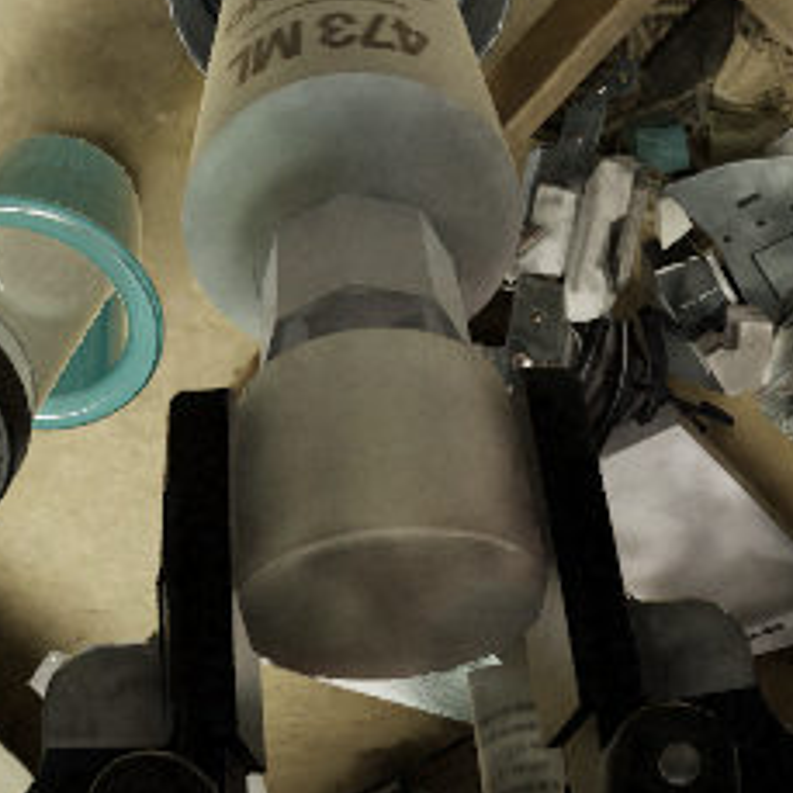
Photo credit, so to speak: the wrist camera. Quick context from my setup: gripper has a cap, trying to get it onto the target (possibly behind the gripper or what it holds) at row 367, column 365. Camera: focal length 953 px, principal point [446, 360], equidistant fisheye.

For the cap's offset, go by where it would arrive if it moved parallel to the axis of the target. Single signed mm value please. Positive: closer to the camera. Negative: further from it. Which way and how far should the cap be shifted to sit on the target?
-1.6
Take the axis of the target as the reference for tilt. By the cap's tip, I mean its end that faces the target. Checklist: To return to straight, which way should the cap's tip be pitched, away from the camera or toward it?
The tip should be pitched 5° away from the camera.
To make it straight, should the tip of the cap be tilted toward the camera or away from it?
The tip should be tilted 5° away from the camera.
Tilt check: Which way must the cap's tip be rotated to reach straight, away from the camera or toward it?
The tip must be rotated 5° away from the camera.
